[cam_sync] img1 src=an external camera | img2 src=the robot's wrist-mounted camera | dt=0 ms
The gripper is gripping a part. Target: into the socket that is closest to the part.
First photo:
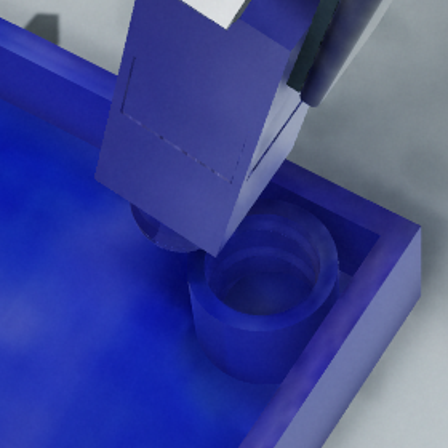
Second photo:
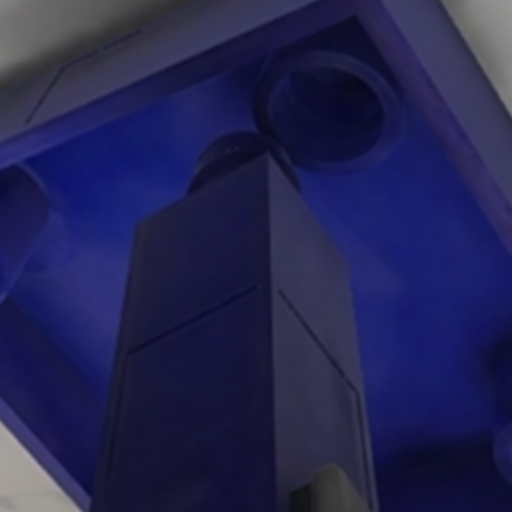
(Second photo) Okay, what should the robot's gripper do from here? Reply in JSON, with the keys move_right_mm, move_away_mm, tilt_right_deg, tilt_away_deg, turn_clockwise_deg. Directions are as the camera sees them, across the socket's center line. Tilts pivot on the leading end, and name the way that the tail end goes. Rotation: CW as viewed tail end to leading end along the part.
{"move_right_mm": 13.2, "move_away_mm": -14.9, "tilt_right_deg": -11, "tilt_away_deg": 9, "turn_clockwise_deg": 0}
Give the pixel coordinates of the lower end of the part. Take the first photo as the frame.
(179, 208)
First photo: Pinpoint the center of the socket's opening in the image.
(262, 264)
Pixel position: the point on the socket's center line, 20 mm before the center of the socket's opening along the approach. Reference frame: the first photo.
(257, 217)
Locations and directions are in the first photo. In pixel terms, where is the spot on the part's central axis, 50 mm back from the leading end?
(208, 115)
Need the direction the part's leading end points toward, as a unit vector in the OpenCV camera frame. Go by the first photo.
[-0.15, 0.34, 0.93]
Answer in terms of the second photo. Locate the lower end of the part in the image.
(243, 169)
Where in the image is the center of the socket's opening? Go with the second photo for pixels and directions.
(326, 115)
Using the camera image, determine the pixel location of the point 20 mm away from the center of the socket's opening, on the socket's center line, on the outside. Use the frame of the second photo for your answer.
(309, 174)
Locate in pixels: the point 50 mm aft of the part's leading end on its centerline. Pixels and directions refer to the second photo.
(241, 329)
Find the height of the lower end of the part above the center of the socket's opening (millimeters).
7.8 mm
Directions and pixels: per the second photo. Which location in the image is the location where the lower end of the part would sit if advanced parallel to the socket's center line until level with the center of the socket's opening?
(251, 147)
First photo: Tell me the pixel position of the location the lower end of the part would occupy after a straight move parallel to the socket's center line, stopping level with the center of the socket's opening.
(182, 226)
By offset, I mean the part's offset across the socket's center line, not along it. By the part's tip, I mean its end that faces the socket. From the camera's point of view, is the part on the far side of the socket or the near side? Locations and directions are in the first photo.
The far side
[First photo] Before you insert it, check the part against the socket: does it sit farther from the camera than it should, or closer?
Farther
